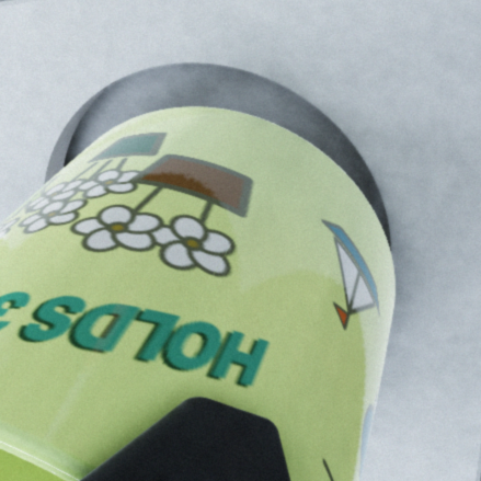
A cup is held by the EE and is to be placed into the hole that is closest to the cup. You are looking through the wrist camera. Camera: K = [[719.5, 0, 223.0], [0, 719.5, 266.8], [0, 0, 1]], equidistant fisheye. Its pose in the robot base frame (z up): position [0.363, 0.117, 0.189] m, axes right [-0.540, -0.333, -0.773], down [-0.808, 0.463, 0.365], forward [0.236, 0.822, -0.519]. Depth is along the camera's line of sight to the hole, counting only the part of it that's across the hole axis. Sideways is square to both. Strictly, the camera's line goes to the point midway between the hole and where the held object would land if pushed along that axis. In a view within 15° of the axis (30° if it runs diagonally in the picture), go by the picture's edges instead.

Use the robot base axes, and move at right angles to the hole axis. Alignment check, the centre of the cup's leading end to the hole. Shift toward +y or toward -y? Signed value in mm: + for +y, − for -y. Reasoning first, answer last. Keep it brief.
Move to the right ≈ -6.2 mm, along [-0.89, -0.01, -0.46]
Move further from the camera ≈ -0.8 mm, along [-0.18, 0.93, 0.32]
y: -6.2 × -0.01 + -0.8 × 0.93 = -0.7 mm
So: -0.7
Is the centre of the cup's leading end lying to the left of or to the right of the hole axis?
Right
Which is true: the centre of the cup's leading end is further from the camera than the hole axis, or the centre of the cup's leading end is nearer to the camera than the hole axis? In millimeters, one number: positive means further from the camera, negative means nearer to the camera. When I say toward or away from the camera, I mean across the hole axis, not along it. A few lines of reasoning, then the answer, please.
Leading end at (217, 272), hole at (205, 244)
Gap along the axis ≈ 6.1 mm
Pushed straight in, it lands at (225, 260)
Its miss has a component of 2.9 px further from the camera
Scale that way ≈ 3.45 px/mm
Offset = 2.9 / 3.45 = 0.8 mm
So: 0.8
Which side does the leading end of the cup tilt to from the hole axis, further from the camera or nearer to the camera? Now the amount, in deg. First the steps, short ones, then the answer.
If it were straight, the cup would be seen about 34° from end-on
It's seen about 37° from end-on
Its back end leans 37 - 34 = 3° further from the camera, so its leading end points nearer to the camera
So: 3 deg nearer
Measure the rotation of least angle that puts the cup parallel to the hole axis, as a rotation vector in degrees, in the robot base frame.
[3, 1, 2]
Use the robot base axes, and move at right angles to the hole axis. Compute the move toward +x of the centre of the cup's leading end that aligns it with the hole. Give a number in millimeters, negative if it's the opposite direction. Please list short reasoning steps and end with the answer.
Move to the right ≈ -6.2 mm, along [-0.89, -0.01, -0.46]
Move further from the camera ≈ -0.8 mm, along [-0.18, 0.93, 0.32]
x: -6.2 × -0.89 + -0.8 × -0.18 = 5.7 mm
So: 5.7
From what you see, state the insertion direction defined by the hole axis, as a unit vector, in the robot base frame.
[0.43, 0.37, -0.83]
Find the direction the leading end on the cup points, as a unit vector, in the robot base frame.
[0.45, 0.32, -0.83]
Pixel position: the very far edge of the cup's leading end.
(150, 373)
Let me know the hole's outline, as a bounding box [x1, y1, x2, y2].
[42, 63, 390, 390]
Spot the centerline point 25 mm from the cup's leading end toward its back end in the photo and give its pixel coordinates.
(181, 335)
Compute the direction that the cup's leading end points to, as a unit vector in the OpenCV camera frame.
[0.29, -0.52, 0.80]
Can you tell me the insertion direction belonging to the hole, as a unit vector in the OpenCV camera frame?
[0.28, -0.47, 0.83]
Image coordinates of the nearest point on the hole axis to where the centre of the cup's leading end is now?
(197, 255)
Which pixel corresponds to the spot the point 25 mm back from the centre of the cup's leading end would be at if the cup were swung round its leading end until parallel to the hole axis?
(182, 329)
